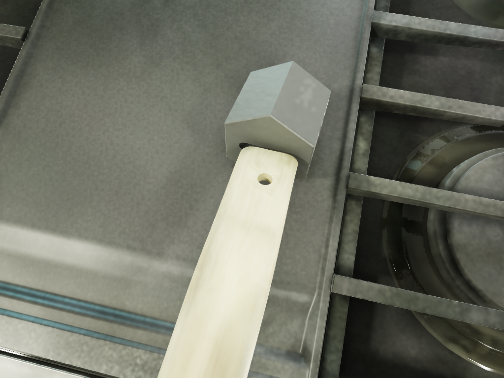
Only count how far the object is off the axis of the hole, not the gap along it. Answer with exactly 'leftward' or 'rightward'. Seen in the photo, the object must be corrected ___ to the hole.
leftward
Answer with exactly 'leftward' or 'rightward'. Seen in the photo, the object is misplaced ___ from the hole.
rightward
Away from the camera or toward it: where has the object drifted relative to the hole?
Toward it
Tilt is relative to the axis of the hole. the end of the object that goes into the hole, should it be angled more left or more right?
right
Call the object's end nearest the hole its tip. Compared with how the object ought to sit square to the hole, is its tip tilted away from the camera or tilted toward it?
Away from the camera
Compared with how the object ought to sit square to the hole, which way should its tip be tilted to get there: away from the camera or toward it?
Toward it
